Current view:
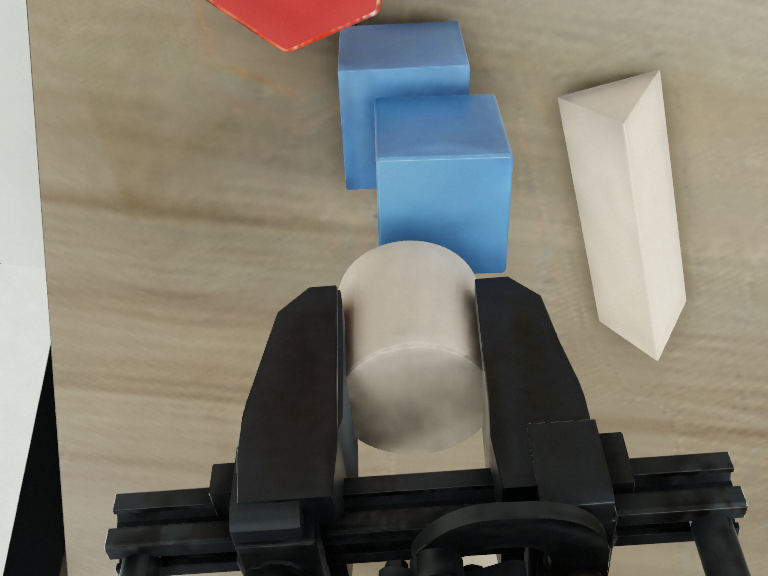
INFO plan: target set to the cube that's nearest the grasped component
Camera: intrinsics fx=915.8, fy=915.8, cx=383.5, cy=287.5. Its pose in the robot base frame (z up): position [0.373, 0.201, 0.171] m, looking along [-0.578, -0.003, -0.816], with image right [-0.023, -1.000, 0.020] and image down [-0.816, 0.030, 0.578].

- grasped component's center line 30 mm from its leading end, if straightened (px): (415, 392)
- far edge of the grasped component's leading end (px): (414, 346)
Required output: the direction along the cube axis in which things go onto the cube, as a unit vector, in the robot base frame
[0.00, 0.00, -1.00]
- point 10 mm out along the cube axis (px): (447, 245)
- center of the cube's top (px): (443, 218)
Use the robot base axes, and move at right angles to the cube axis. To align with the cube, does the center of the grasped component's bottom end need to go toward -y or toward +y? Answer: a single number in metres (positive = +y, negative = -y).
-0.008
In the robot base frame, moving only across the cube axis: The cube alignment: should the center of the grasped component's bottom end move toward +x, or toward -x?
+x
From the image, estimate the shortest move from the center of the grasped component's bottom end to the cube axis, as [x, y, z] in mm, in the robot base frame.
[13.9, -7.7, 0.0]
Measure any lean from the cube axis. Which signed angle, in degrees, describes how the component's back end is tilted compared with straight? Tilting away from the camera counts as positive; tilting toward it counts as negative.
+4°
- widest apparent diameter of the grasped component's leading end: 141 px
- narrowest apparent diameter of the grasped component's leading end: 108 px
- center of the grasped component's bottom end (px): (408, 295)
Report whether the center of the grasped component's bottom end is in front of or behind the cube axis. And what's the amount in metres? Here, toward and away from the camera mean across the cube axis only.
behind, 0.013 m
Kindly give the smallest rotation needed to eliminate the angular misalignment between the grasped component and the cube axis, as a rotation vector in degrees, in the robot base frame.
[0, 4, 0]
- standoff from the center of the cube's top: 0.007 m
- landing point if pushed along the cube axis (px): (406, 276)
